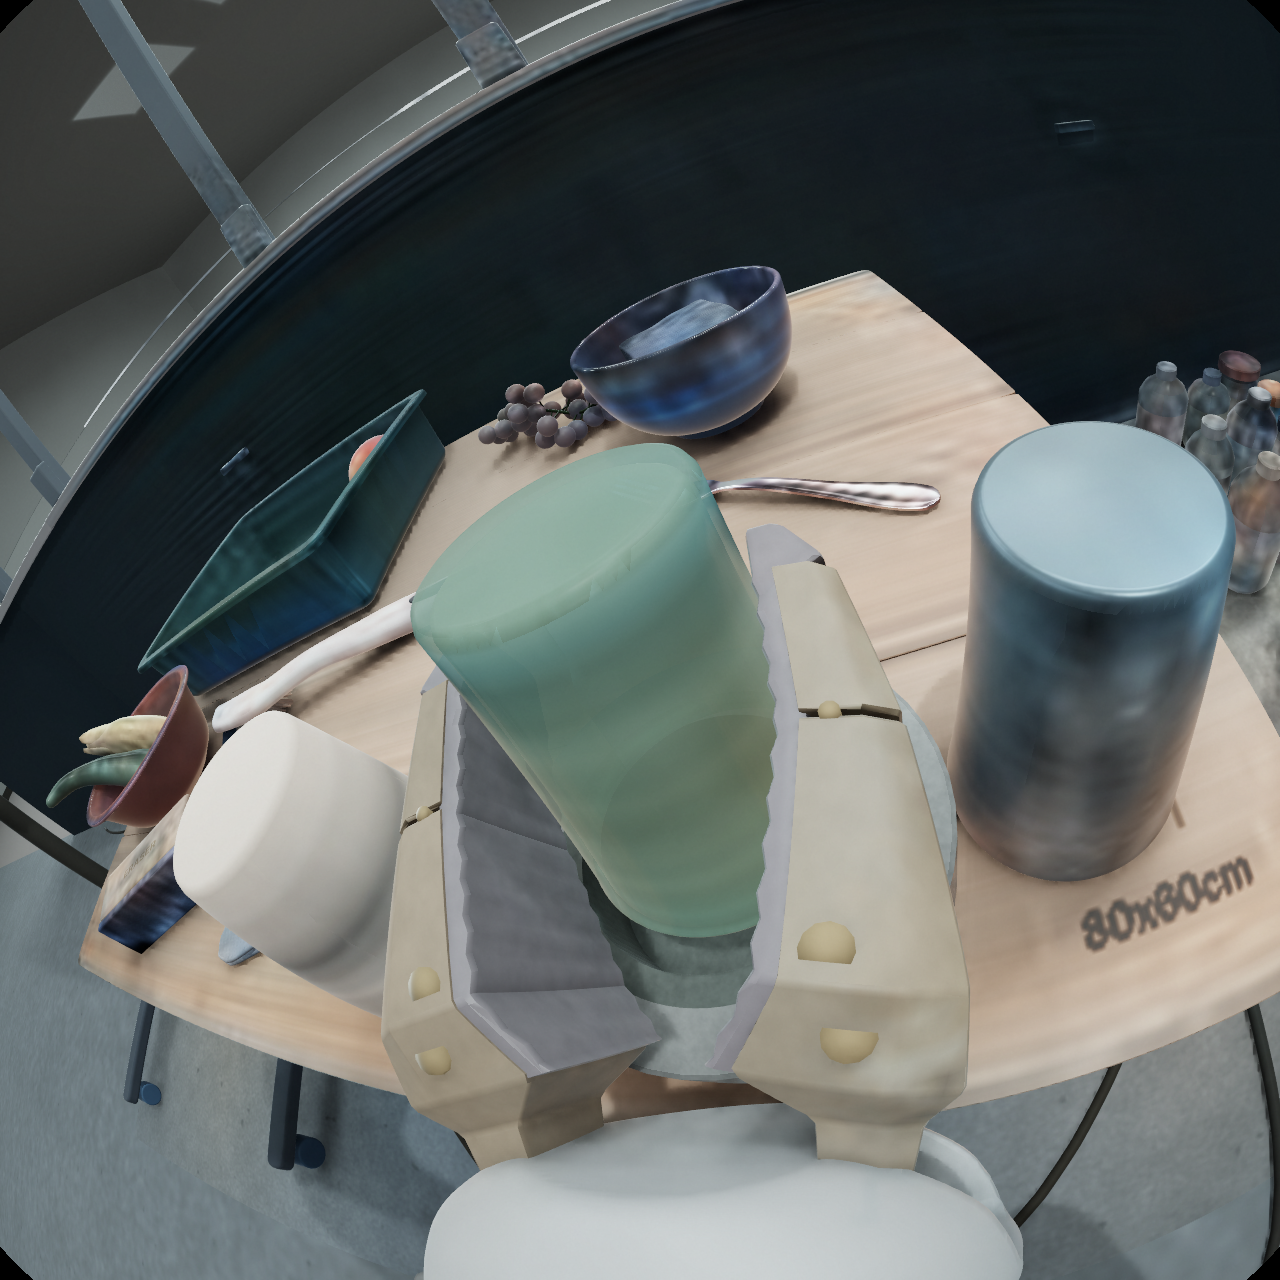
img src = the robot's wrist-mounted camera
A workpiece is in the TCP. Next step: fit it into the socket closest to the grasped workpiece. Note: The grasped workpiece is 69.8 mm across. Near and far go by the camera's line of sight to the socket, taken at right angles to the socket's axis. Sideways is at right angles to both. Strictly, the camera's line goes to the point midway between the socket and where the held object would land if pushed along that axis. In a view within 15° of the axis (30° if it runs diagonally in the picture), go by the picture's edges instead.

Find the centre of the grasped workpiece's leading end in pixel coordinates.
(718, 808)
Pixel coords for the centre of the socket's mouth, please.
(707, 834)
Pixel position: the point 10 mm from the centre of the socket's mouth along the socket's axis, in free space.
(692, 818)
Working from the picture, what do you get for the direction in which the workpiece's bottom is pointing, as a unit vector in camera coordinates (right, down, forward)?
[0.43, 0.72, 0.55]
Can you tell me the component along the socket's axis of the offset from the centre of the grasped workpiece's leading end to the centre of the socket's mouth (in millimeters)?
6.5
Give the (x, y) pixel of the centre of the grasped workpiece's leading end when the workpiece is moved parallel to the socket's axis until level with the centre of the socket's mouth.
(727, 819)
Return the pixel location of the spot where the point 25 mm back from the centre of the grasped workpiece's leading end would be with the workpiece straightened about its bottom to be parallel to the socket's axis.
(679, 759)
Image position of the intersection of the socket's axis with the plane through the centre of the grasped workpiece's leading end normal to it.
(698, 824)
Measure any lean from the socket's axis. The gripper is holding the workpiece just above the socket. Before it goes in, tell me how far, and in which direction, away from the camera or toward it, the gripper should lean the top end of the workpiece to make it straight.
6 degrees, toward the camera
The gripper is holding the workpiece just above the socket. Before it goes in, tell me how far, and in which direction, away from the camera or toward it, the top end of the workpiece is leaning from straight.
6 degrees, away from the camera
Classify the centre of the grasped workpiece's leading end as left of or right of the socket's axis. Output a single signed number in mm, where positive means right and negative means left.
6.4
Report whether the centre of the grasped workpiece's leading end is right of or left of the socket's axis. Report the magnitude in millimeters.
6.4 mm right
